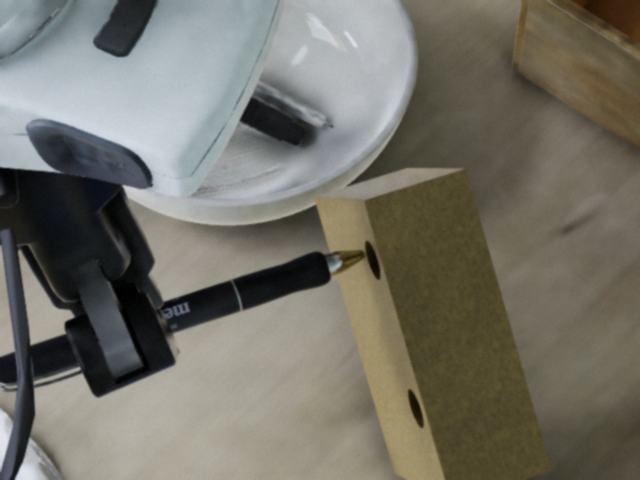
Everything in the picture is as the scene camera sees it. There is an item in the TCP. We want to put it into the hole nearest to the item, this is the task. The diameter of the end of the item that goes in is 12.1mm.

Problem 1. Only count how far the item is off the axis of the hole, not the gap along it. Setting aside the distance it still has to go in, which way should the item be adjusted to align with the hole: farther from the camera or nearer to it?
Nearer

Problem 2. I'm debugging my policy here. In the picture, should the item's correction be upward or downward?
Downward

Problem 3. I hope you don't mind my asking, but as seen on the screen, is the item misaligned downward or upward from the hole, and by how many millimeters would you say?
Upward, 3.0 mm
